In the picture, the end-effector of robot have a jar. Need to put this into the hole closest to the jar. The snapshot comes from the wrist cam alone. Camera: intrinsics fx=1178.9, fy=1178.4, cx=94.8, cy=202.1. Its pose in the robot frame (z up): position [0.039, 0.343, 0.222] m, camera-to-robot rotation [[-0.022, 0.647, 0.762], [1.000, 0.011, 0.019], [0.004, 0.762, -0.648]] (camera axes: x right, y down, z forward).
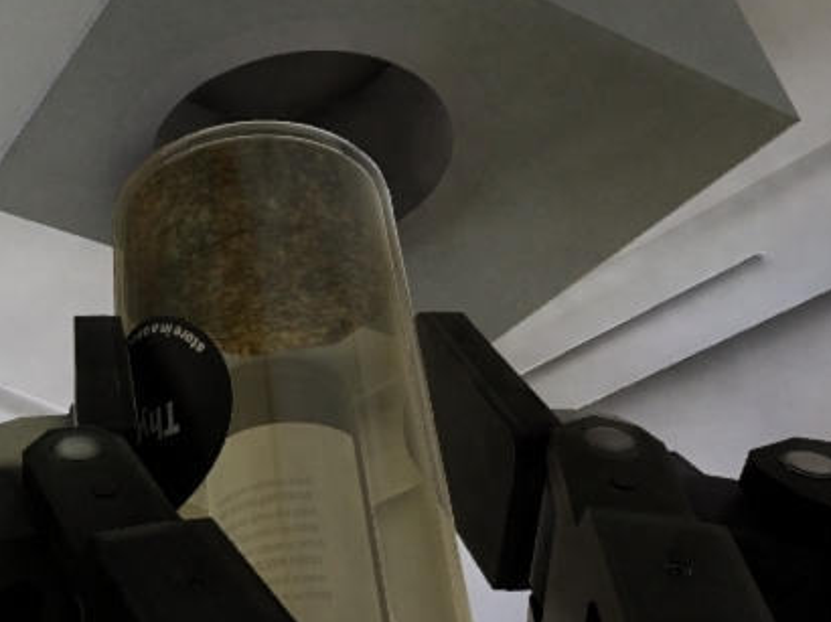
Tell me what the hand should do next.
Tilt the jar's rear end 4.2° towards the camera, pivoting on its leading end. Move the jar 8.7 mm right and 4.4 mm towards the camera. Then push it straight in.
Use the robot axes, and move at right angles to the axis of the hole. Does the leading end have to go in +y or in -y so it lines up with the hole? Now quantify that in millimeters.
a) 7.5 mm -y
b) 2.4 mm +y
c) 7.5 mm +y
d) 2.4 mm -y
c
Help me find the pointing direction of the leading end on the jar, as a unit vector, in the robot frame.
[-0.07, -0.01, -1.00]
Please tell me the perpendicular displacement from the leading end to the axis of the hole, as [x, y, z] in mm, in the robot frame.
[-6.3, 7.5, 0.0]
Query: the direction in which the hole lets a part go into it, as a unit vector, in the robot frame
[0.00, 0.00, -1.00]
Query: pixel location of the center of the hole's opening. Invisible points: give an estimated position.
[299, 161]
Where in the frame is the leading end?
[247, 194]
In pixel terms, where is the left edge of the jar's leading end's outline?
[124, 210]
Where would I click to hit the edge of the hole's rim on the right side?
[454, 140]
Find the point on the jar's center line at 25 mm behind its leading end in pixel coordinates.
[262, 331]
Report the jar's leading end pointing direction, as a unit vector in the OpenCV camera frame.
[-0.01, -0.81, 0.59]
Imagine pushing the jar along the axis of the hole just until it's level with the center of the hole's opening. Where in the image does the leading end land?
[246, 187]
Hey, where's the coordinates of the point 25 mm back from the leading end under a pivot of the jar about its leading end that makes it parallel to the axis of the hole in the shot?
[262, 324]
